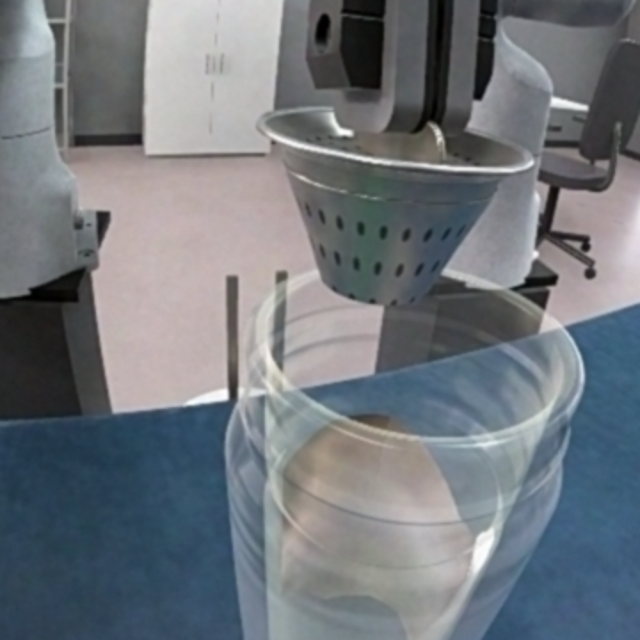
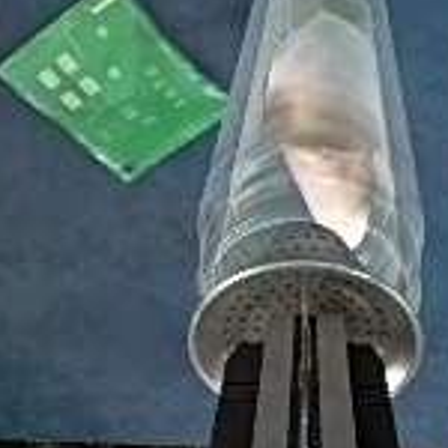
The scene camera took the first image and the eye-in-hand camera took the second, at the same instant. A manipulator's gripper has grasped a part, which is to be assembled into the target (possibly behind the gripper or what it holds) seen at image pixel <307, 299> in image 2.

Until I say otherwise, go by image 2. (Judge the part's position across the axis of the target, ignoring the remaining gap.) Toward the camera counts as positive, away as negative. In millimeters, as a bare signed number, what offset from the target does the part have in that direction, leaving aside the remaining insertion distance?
16

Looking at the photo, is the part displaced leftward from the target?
Yes

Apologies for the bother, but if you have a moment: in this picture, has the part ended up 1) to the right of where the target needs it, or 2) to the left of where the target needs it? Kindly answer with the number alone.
2
